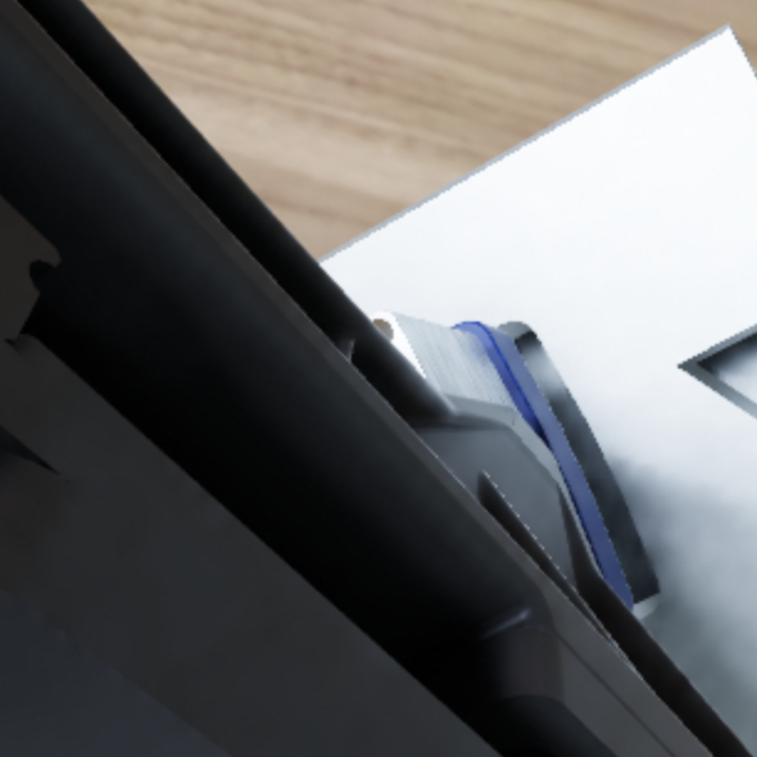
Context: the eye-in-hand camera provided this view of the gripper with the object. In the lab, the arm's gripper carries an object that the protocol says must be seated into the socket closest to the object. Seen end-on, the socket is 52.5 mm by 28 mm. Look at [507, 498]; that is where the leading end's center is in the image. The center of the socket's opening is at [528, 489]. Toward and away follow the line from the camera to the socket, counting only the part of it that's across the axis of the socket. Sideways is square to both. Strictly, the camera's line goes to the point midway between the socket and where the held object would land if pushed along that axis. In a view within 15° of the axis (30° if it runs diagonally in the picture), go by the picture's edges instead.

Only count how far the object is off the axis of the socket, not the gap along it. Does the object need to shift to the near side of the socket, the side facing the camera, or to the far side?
near
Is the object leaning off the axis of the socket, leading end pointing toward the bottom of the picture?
Yes
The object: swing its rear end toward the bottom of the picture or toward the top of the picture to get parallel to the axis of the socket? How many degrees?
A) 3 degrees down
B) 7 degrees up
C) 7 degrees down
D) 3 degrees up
C
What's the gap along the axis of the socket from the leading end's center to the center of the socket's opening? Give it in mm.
6 mm
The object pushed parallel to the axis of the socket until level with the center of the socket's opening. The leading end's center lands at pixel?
[518, 493]
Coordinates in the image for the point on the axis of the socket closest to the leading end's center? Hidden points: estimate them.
[517, 494]
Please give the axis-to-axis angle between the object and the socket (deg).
7 degrees
